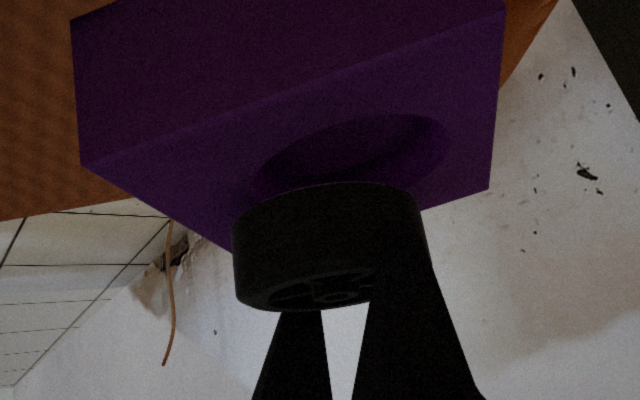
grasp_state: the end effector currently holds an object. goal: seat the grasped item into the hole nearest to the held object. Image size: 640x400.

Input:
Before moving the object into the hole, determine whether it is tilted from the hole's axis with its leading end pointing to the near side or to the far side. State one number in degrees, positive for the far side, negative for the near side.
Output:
-0.4
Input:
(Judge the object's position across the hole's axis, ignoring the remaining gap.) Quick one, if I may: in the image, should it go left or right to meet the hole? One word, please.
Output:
right
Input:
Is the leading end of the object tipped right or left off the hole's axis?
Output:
Right
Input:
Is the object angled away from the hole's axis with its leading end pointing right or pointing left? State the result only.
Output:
Right
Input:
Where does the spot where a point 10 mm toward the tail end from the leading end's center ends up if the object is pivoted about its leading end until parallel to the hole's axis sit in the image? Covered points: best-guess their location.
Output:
(334, 254)
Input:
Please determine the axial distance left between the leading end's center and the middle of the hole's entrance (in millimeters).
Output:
5.3
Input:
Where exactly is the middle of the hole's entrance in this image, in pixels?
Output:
(351, 172)
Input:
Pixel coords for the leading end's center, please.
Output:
(323, 212)
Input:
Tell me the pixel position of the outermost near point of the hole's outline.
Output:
(341, 122)
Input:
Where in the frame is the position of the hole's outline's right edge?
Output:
(450, 144)
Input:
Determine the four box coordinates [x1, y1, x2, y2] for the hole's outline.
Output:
[251, 113, 450, 216]
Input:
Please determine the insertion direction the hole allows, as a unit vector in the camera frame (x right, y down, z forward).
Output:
[-0.24, -0.89, 0.38]
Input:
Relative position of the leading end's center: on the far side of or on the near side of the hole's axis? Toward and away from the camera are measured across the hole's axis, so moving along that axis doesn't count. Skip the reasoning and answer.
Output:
Far side
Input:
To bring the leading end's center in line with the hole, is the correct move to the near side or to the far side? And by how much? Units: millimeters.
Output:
4.4 mm to the near side
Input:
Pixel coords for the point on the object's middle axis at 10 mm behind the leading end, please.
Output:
(330, 255)
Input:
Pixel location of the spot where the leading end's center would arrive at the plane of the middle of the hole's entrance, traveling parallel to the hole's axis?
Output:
(317, 190)
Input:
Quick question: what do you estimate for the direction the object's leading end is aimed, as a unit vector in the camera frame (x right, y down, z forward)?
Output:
[-0.14, -0.92, 0.37]
